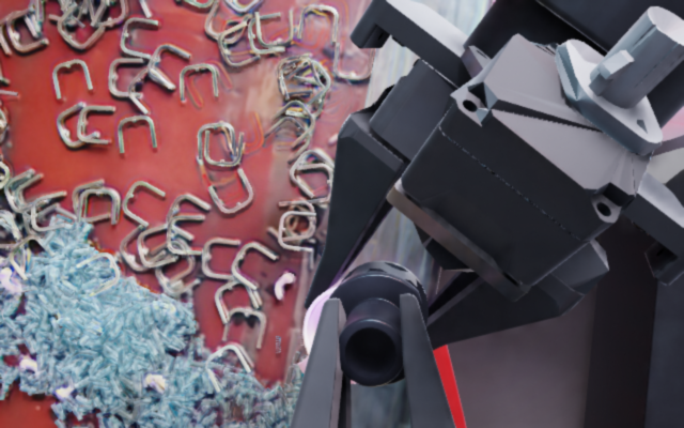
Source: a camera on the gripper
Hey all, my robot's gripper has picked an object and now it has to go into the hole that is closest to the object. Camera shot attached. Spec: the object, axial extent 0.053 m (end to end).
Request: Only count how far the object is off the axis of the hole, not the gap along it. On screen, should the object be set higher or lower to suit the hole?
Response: lower

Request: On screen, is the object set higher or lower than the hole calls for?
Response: higher

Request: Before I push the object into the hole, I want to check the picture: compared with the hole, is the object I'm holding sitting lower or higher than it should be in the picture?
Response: higher

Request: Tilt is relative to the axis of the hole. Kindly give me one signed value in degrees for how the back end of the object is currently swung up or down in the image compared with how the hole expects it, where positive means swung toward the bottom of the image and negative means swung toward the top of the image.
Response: +3°

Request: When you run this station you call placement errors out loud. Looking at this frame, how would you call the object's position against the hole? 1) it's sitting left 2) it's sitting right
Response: 2

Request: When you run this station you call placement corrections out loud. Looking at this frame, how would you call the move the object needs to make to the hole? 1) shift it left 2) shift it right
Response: 1

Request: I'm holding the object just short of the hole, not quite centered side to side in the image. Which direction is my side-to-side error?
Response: Rightward.
